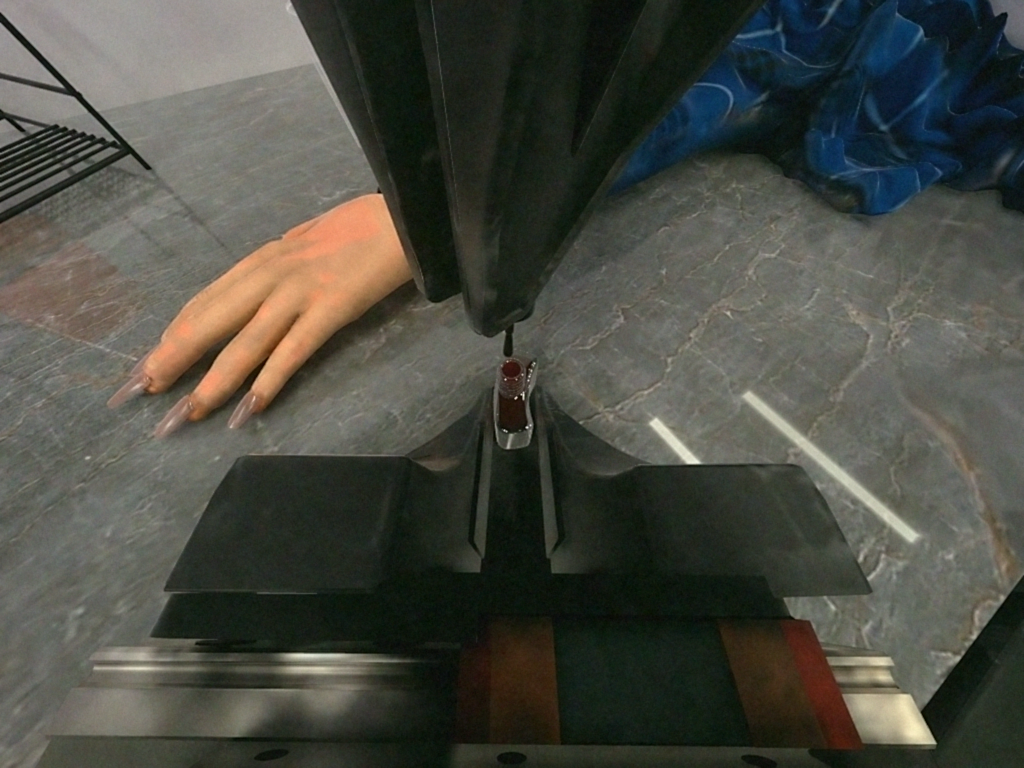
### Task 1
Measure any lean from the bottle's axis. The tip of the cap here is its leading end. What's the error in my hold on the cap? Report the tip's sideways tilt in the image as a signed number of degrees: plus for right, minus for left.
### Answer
-4°
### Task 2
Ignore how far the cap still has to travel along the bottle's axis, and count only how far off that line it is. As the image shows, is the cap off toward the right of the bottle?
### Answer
No
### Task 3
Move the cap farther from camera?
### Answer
No
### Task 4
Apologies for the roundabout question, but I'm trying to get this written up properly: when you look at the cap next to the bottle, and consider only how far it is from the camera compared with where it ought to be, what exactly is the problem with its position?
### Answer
It's too far from the camera
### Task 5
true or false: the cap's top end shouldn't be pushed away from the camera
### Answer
true
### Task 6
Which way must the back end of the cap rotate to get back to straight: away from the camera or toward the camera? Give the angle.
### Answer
Toward the camera, 3°
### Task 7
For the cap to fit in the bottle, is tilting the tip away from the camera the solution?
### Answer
Yes
